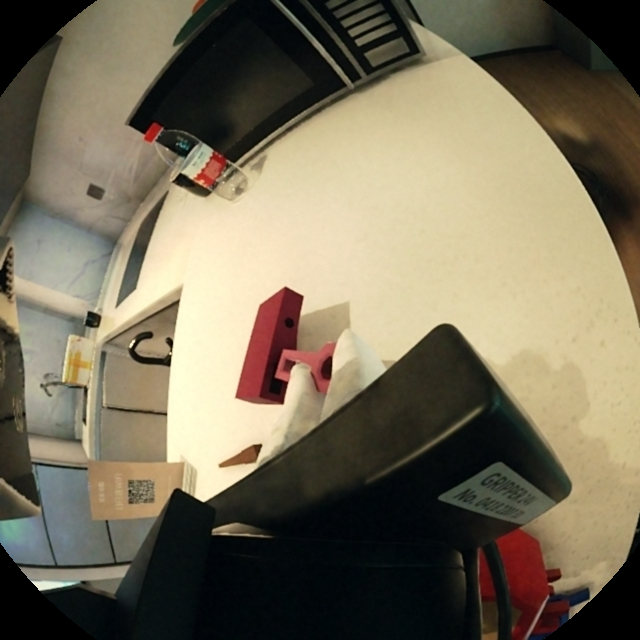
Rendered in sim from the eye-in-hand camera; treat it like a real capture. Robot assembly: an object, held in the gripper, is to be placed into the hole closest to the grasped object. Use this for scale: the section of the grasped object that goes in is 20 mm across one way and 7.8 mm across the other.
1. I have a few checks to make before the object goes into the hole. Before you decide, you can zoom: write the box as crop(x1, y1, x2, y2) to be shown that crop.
crop(220, 300, 340, 420)
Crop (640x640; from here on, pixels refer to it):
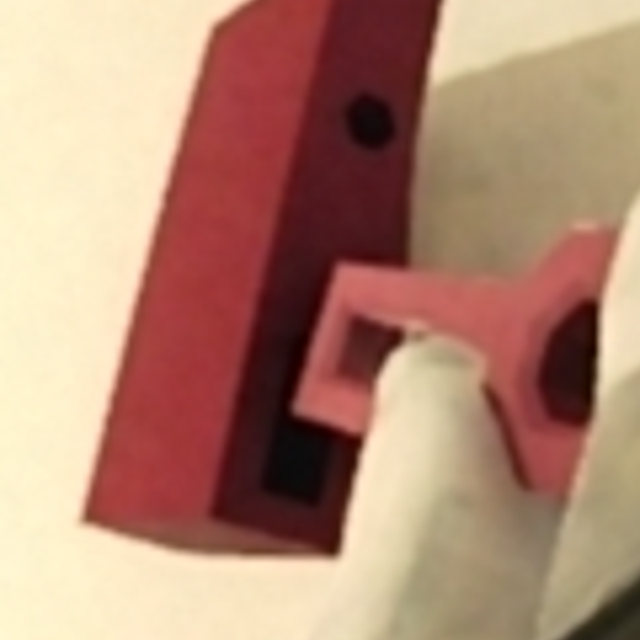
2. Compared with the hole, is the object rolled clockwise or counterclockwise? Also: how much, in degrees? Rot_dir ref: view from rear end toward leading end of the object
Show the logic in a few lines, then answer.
Across its leading end, its midline runs from (316, 420) to (362, 272)
Matched to the hole, that would run from (315, 419) to (363, 272)
So it's rolled about 1° counterclockwise
Final answer: 1 degree counterclockwise
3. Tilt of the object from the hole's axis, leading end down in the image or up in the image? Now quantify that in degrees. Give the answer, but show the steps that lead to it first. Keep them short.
Leading end at (339, 345)
30 mm back along its center line: (475, 372)
If it were straight, that would be at (475, 308)
The difference has a component of 62.3 px down in the image
At about 8.97 px/mm, that's 62.3 / 8.97 = 6.9 mm
Its rear end leans asin(6.9 / 30) = 13° that way, so its leading end points up in the image
Final answer: 13 degrees up
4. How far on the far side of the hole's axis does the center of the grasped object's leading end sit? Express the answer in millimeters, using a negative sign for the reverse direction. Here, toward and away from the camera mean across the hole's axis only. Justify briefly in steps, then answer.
Leading end at (339, 345), hole at (305, 420)
Gap along the axis ≈ 3.7 mm
Pushed straight in, it lands at (324, 349)
Its miss has a component of 34.9 px away from the camera
Scale that way ≈ 6.66 px/mm
Offset = 34.9 / 6.66 = 5.2 mm
Final answer: 5.2
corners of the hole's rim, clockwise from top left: (293, 332), (350, 354), (319, 508), (259, 490)
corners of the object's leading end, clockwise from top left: (337, 262), (386, 281), (341, 427), (291, 412)
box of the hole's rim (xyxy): [259, 332, 350, 508]
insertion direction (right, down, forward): [-0.61, 0.27, 0.74]
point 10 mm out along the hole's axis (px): (345, 413)
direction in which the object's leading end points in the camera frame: [-0.61, 0.04, 0.79]
